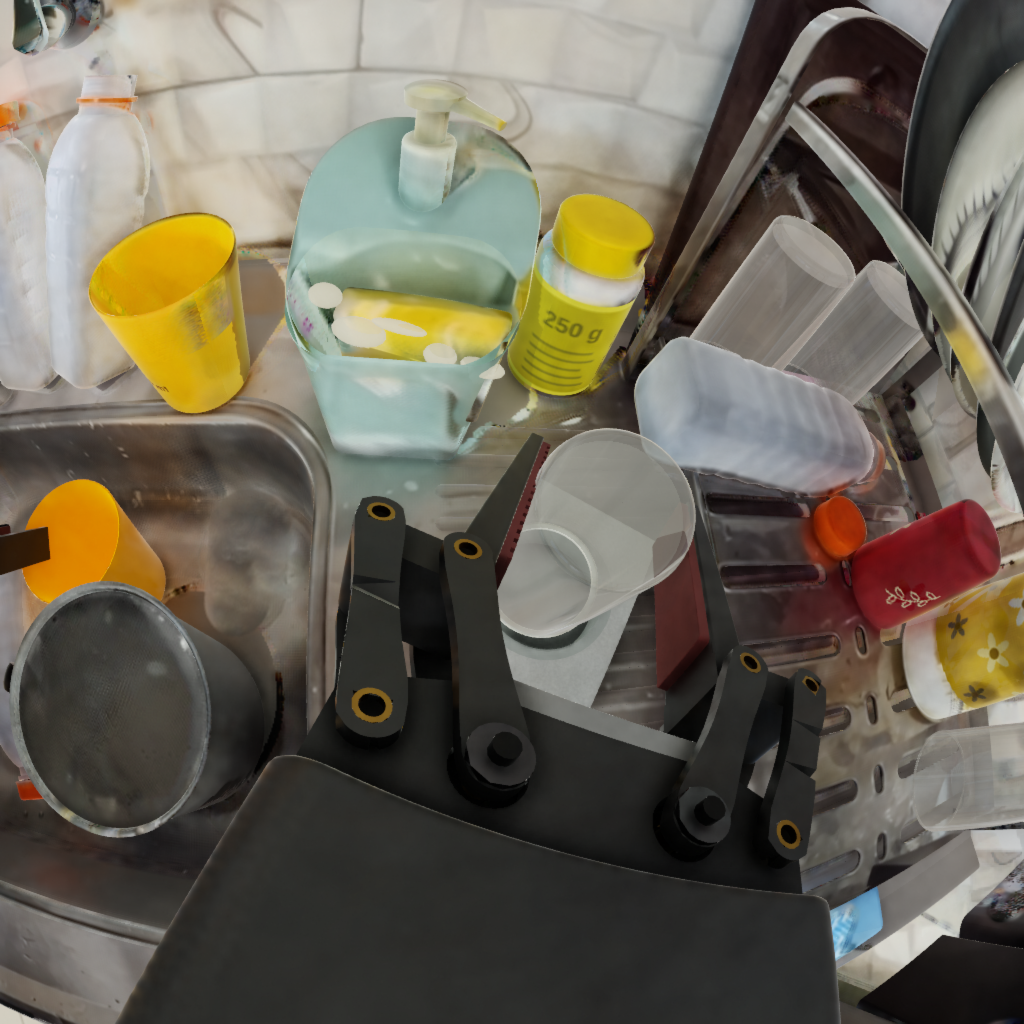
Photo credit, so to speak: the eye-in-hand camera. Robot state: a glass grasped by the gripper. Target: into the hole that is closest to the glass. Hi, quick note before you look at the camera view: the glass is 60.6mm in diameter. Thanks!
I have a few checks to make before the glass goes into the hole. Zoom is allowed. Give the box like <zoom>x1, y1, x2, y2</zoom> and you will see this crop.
<zoom>340, 350, 690, 700</zoom>
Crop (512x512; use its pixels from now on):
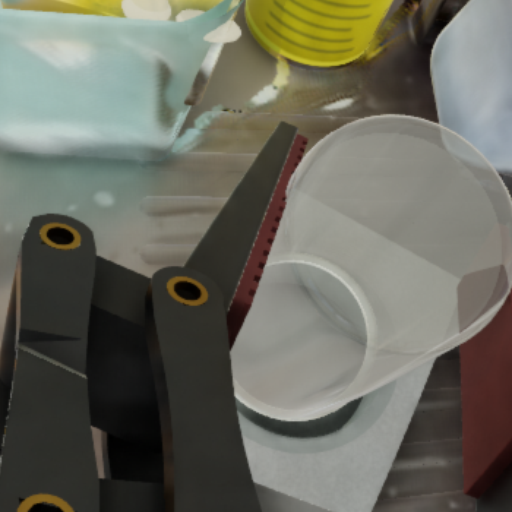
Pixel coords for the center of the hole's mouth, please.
(299, 348)
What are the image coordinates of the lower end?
(293, 336)
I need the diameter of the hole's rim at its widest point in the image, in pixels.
181 px
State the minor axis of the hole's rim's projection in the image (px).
168 px
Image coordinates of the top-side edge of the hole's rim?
(297, 263)
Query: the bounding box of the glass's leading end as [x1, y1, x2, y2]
[208, 254, 375, 421]
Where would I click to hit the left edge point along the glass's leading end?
(208, 332)
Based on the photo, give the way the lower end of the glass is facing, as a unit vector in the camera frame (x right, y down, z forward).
[-0.13, 0.29, 0.95]
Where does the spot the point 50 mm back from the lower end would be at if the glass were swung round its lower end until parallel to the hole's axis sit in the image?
(334, 287)
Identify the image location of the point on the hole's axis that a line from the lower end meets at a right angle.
(303, 344)
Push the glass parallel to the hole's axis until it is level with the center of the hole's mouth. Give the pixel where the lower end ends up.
(290, 339)
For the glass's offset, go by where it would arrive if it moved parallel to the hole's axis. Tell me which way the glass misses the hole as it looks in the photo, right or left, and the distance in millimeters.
Left, 3.5 millimeters
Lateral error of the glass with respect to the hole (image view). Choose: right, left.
Left
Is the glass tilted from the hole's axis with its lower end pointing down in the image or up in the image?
up
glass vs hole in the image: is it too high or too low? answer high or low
high
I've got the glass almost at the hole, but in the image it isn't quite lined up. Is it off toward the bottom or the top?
top
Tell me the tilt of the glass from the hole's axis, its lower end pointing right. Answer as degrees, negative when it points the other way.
4
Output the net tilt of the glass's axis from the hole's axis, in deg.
8°
